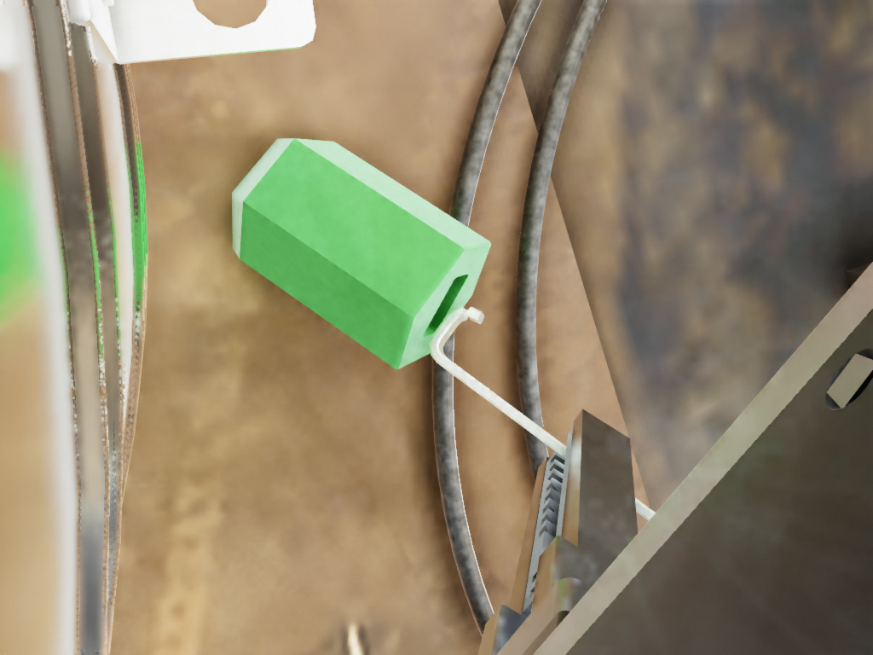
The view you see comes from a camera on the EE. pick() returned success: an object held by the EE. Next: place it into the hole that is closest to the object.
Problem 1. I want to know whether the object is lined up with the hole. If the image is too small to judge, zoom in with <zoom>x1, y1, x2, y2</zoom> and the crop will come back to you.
<zoom>370, 220, 580, 430</zoom>
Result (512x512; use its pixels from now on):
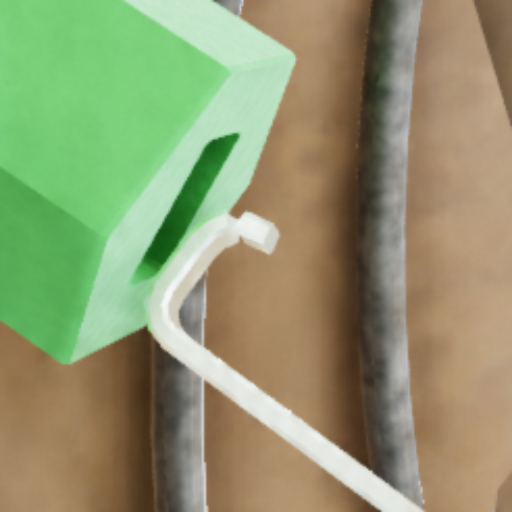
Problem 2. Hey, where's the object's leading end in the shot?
(177, 258)
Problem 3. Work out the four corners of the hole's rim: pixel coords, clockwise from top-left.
(208, 141), (243, 130), (162, 272), (124, 289)
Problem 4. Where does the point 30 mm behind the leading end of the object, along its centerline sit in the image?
(438, 449)
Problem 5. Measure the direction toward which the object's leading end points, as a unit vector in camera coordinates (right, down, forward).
[-0.79, -0.58, 0.18]
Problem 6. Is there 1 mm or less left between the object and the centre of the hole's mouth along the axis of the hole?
yes
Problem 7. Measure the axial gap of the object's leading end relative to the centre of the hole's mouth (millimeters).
0.9 mm
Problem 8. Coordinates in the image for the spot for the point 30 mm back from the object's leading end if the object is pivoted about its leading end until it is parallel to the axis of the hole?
(445, 439)
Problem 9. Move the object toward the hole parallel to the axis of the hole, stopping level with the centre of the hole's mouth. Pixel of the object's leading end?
(169, 252)
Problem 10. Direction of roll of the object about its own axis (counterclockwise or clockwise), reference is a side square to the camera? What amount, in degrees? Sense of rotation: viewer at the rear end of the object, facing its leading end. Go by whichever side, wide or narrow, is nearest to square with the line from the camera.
clockwise, 1 deg
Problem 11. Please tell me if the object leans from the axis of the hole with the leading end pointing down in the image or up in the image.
up
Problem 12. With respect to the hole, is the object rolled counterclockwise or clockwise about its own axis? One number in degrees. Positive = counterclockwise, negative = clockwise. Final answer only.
-21
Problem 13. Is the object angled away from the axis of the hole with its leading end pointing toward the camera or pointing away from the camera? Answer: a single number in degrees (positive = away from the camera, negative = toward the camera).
-3
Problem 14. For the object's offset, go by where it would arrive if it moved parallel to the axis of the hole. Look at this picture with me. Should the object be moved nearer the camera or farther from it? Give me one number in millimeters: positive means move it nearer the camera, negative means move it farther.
+4.8 mm
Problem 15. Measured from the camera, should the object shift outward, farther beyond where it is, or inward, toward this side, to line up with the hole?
Inward
